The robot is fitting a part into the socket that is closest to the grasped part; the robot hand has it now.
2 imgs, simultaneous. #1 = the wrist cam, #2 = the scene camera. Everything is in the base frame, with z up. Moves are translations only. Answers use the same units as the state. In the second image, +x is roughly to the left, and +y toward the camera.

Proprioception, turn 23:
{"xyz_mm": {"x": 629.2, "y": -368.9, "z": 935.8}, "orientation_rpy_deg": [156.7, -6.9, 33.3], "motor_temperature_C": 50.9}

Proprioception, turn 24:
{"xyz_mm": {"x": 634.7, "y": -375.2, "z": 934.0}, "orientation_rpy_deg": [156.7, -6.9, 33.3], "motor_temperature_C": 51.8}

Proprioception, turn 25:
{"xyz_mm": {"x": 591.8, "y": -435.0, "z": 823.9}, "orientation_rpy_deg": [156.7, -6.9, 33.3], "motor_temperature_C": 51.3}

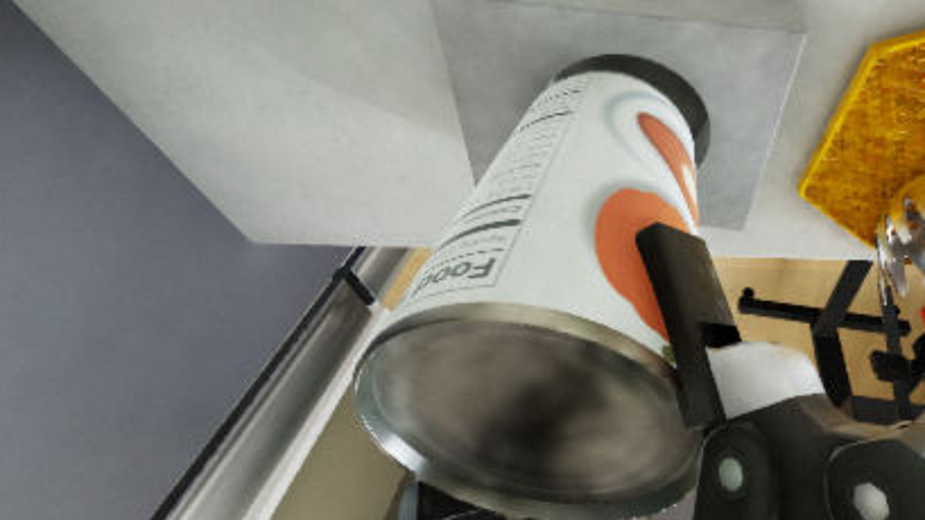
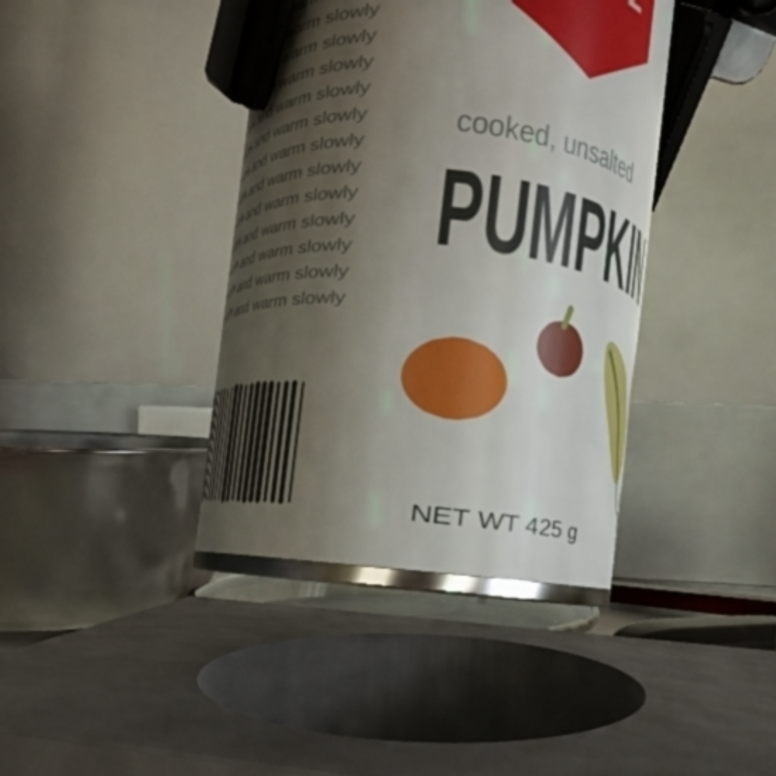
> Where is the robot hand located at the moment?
{"x": 591.8, "y": -435.0, "z": 823.9}

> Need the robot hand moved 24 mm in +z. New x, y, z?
{"x": 591.8, "y": -435.0, "z": 847.9}

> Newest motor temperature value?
51.3 C

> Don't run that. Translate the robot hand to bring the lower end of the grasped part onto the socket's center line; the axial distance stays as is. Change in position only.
{"x": -4.5, "y": 1.8, "z": 0.0}
